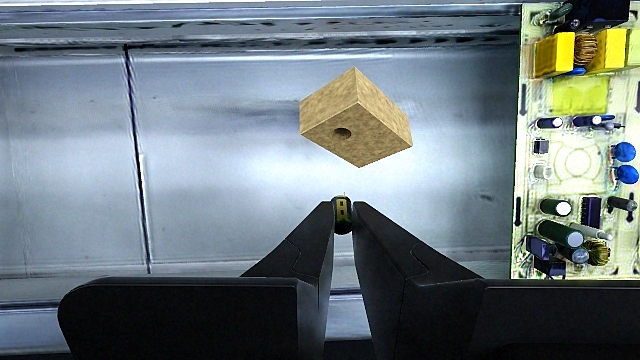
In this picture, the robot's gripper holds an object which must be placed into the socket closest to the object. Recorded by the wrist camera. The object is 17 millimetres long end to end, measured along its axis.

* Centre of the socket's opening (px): [340, 134]
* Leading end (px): [340, 195]
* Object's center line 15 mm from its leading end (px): [341, 222]
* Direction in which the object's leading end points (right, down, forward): [0.01, -0.61, 0.79]
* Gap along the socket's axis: 30.8 mm
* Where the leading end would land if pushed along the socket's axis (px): [336, 131]
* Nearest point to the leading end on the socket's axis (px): [344, 198]

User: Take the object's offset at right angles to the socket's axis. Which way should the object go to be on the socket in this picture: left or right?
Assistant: right

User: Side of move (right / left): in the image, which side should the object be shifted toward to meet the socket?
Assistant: Right

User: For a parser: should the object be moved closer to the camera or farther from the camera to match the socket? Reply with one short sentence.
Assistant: It should be moved farther from the camera.

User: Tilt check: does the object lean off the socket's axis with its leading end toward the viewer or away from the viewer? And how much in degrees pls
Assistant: Away, 26 deg

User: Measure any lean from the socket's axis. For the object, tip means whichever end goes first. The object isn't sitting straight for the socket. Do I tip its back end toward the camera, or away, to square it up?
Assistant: Away
